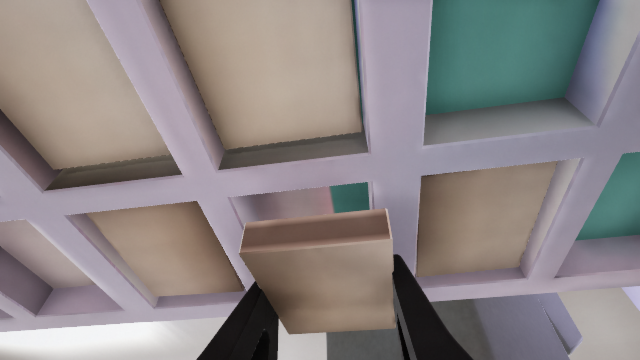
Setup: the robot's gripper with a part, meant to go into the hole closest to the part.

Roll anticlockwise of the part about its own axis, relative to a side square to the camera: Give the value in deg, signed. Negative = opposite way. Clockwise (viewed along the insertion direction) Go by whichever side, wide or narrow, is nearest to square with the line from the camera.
8
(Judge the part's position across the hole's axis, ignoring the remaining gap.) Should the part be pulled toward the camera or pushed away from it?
pushed
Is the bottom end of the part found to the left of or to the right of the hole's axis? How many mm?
Right, 4.6 mm
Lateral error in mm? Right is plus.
4.6 mm
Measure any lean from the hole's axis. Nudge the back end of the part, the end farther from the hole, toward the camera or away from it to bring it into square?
Toward the camera
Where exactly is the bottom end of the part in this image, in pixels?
[329, 266]
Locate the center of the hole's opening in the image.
[314, 251]
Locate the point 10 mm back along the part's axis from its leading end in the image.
[329, 297]
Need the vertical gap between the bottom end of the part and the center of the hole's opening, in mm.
7.4 mm
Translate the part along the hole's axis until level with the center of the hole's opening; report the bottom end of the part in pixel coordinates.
[328, 247]
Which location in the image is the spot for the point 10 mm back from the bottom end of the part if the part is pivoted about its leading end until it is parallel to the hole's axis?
[330, 296]
